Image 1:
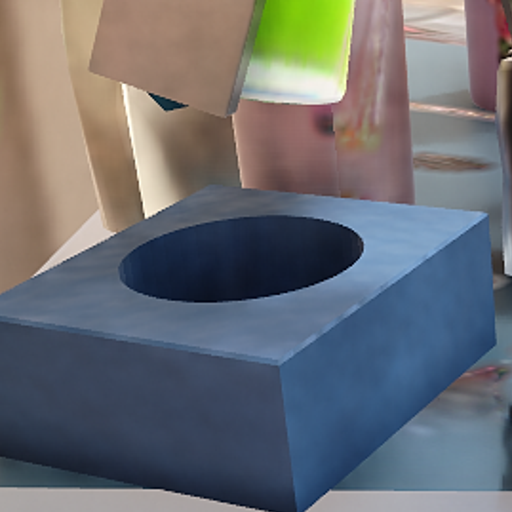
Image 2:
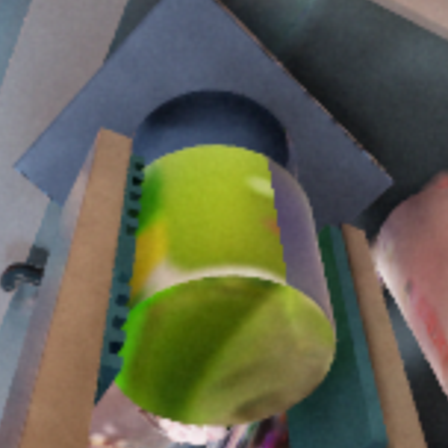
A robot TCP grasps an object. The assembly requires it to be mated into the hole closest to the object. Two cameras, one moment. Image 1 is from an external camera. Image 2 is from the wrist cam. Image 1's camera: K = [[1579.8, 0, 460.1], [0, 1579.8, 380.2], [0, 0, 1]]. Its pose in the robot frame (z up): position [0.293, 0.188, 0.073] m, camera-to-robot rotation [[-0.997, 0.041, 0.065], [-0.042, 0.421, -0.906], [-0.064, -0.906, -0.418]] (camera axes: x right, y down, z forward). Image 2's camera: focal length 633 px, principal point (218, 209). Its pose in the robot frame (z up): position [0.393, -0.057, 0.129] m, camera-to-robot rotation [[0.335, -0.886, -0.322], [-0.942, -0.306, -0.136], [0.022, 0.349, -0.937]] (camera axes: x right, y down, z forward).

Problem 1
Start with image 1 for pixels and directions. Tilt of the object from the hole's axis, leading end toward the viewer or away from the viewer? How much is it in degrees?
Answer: 5 degrees toward
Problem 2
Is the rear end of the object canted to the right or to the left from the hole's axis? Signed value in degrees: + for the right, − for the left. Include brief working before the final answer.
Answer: Leading end at (225, 79)
10 mm back along its center line: (233, 19)
If it were straight, that would be at (217, 19)
The difference has a component of 16.0 px to the right
At about 6.02 px/mm, that's 16.0 / 6.02 = 2.7 mm
Its rear end leans asin(2.7 / 10) = 16° that way, so its leading end points to the left
Final answer: 16
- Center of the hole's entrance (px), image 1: (241, 256)
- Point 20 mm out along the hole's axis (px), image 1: (227, 147)
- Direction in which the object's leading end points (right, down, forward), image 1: [-0.19, 0.94, 0.30]
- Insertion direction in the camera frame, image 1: [0.06, 0.91, 0.42]
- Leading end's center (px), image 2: (211, 229)
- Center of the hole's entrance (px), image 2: (211, 177)
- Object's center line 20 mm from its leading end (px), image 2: (217, 299)
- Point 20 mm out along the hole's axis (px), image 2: (212, 205)
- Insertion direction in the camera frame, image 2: [-0.02, -0.35, 0.94]
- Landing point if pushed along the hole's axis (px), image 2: (209, 181)
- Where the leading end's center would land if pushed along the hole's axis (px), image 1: (247, 255)
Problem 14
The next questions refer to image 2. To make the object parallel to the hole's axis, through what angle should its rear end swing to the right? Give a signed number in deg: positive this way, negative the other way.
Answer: -2
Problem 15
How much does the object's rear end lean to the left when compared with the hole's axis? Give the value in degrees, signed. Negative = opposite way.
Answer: -2
